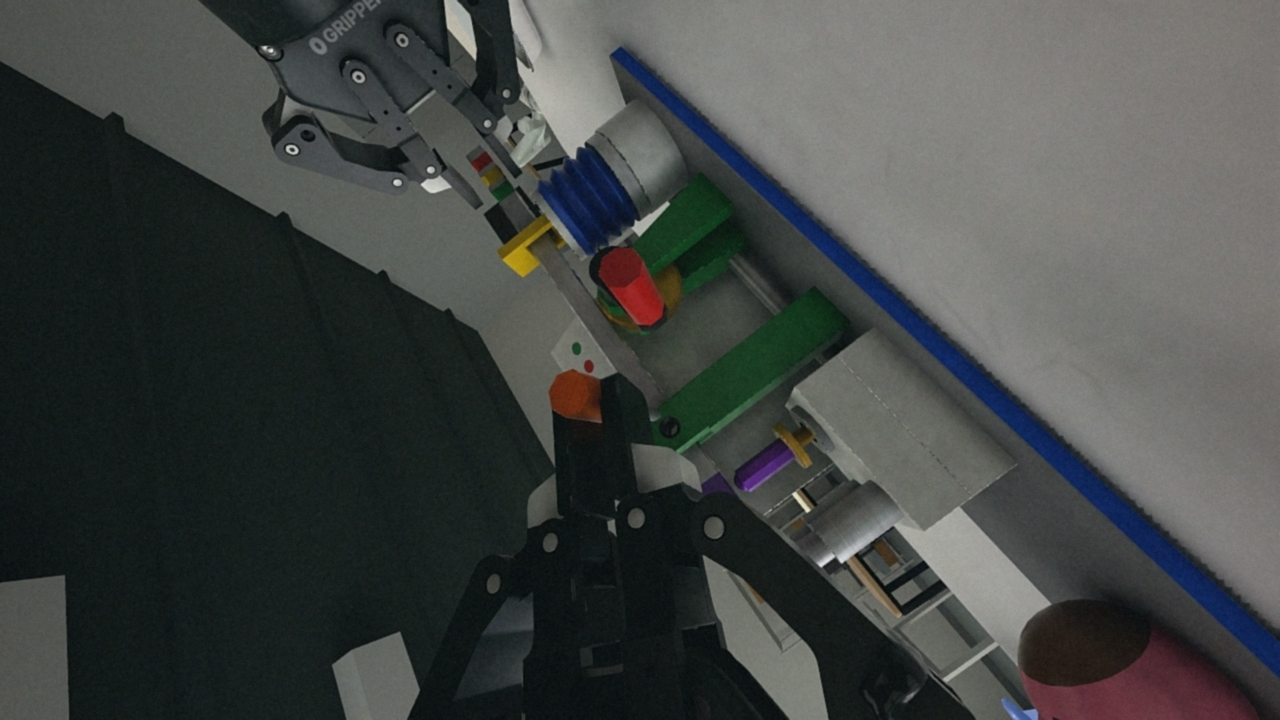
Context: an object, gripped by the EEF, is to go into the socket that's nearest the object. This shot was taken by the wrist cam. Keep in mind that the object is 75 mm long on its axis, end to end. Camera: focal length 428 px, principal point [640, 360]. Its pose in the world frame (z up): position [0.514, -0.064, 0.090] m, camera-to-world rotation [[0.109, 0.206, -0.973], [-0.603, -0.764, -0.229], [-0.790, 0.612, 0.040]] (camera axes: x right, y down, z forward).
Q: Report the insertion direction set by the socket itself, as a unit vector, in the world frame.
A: [-0.84, -0.55, 0.00]
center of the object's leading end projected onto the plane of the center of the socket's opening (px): [664, 419]
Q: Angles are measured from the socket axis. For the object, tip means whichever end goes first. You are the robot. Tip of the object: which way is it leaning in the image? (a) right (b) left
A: a
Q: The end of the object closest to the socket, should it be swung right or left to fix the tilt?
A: It should be swung left.
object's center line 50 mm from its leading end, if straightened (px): [628, 396]
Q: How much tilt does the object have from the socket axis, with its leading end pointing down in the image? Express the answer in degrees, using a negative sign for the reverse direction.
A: -1.9
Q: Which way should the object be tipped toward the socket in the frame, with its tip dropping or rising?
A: dropping
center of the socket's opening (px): [669, 427]
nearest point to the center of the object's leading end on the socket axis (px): [662, 423]
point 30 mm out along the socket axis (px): [657, 420]
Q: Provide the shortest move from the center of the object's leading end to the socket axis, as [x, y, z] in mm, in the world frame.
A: [2.4, -3.7, 0.3]
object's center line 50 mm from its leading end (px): [607, 402]
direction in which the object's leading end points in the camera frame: [0.38, 0.20, 0.90]
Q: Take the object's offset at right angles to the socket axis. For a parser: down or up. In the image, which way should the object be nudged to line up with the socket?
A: down
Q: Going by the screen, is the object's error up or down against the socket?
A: The error is up on the screen.
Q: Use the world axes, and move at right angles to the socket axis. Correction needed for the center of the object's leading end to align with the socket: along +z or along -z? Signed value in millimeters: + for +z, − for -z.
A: 0.3
